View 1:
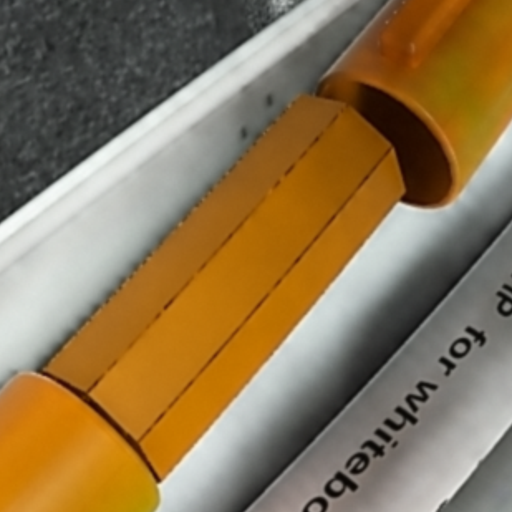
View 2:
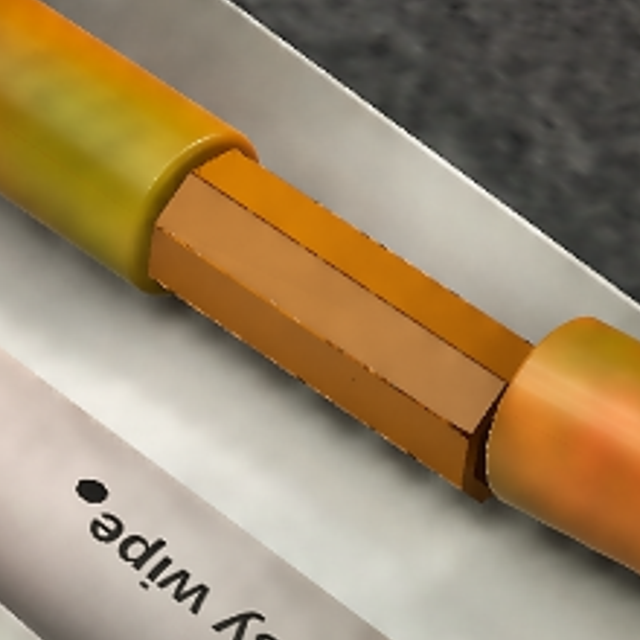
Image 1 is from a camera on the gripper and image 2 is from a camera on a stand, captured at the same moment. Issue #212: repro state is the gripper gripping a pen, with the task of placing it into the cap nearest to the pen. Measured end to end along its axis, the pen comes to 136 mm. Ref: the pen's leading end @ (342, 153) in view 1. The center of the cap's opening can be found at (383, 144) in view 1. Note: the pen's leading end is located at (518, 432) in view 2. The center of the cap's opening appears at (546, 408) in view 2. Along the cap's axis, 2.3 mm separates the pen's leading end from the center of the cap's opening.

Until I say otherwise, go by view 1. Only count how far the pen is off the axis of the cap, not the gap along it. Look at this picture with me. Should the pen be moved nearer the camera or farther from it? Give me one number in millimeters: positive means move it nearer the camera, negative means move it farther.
+2.5 mm

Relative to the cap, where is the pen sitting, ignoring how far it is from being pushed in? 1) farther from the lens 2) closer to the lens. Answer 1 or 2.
1

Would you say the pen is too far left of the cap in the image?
Yes

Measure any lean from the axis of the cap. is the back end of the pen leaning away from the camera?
no

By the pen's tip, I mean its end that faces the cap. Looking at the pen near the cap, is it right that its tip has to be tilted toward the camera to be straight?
Yes
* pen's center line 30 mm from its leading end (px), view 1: (140, 383)
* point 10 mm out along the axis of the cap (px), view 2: (448, 356)
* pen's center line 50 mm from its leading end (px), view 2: (84, 140)
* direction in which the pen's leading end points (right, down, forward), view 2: [0.71, 0.46, -0.53]
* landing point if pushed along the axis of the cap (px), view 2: (540, 444)
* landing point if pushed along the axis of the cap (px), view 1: (356, 137)

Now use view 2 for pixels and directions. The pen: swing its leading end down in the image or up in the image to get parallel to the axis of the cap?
up
